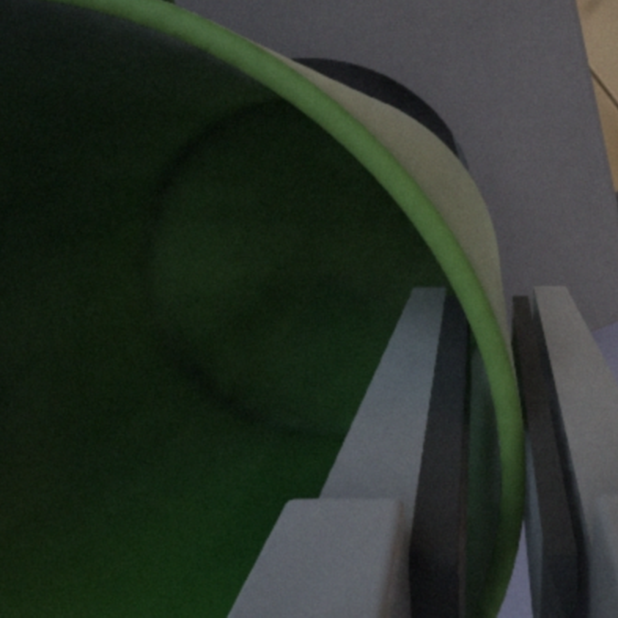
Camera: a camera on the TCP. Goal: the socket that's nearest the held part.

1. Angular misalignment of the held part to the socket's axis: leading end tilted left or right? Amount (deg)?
12.8° right
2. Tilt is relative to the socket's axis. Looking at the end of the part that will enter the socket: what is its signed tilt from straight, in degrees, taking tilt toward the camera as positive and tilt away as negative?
-12.4°
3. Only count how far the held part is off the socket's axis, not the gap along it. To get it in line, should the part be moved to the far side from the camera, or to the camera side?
To the camera side, 0.8 mm.
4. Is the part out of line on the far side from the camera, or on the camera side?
On the far side from the camera, 0.8 mm.
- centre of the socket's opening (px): [325, 220]
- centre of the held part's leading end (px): [322, 273]
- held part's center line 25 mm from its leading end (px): [288, 300]
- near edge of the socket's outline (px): [340, 60]
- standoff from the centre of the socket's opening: 30.1 mm
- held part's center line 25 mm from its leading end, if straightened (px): [317, 331]
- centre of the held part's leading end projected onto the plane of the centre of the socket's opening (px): [327, 223]
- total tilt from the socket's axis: 17.8°
